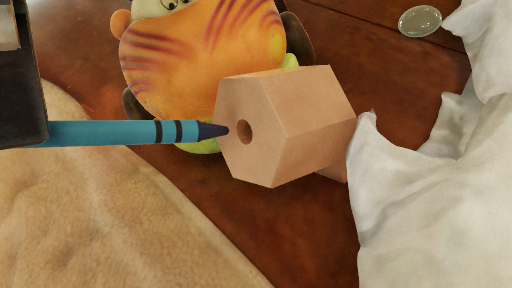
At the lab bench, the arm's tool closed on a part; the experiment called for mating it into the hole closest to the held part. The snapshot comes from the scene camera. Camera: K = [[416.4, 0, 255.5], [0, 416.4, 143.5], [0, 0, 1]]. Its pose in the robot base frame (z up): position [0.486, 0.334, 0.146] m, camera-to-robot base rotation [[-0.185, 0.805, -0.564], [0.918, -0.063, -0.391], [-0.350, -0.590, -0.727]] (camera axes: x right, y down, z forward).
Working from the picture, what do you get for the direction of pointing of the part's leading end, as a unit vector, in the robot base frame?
[-0.45, 0.63, -0.63]
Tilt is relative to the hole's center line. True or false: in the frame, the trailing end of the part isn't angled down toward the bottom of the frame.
True
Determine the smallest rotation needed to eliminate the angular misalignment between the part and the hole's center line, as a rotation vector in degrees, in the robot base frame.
[-3, 9, 12]
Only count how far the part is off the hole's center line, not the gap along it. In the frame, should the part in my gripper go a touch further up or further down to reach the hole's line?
down
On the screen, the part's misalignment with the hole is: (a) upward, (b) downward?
(a) upward
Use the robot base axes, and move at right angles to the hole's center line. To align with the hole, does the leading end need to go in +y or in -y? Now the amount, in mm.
+y, 5.4 mm
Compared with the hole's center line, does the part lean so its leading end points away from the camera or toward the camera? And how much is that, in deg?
Toward, 9 degrees
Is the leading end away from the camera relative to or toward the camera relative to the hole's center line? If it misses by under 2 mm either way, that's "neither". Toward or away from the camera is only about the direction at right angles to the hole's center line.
Away
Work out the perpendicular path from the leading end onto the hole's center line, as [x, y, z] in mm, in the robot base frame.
[2.8, 5.4, 1.3]
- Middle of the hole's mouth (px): (244, 132)
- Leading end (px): (228, 130)
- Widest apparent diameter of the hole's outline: 26 px
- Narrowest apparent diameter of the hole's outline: 15 px
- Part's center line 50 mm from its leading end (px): (73, 133)
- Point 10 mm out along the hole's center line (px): (220, 138)
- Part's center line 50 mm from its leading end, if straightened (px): (83, 168)
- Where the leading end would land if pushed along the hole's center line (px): (233, 129)
